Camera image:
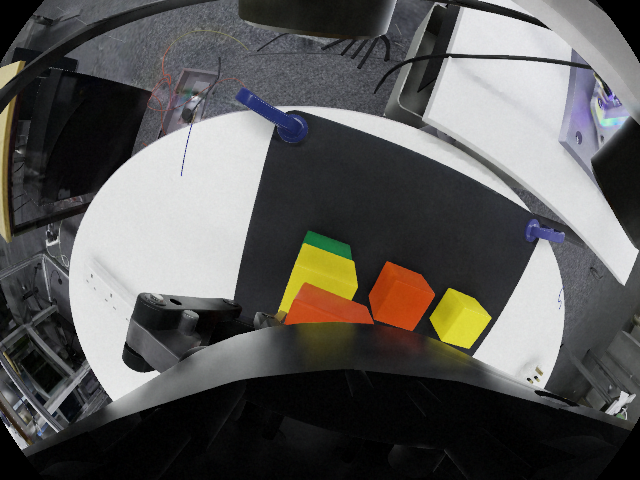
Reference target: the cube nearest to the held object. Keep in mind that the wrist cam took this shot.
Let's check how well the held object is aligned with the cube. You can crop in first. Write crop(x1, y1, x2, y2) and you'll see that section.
crop(230, 210, 420, 400)
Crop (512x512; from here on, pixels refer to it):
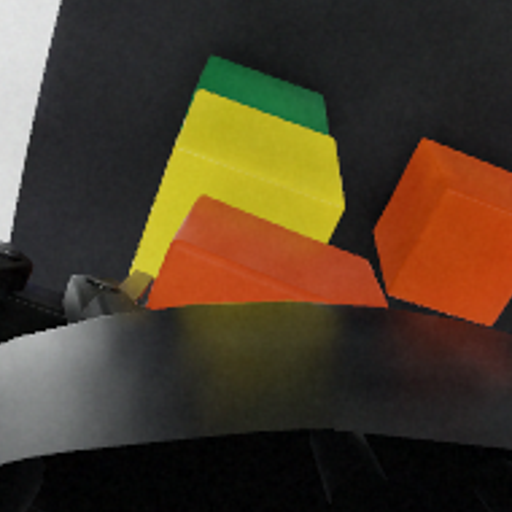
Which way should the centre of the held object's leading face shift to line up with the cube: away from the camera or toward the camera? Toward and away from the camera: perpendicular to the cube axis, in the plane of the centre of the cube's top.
Toward
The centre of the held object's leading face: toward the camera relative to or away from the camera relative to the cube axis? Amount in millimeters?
Away, 11 mm
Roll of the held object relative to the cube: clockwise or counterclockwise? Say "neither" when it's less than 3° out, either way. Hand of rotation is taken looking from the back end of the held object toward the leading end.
neither
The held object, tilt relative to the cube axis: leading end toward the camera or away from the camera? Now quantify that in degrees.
Away, 15°
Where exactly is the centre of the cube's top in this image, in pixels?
(231, 249)
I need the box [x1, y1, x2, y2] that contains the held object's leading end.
[136, 191, 370, 408]
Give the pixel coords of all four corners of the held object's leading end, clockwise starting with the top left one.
(200, 191), (370, 259), (297, 408), (136, 346)
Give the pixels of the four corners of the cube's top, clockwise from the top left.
(174, 144), (347, 205), (280, 338), (124, 286)
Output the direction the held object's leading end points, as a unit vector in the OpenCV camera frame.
[0.06, -0.03, 1.00]
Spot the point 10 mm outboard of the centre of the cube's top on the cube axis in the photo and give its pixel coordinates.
(228, 268)
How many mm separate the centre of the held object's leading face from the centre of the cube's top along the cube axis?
11 mm
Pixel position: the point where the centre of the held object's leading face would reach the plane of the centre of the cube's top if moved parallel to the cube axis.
(252, 283)
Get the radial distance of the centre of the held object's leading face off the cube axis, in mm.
13 mm
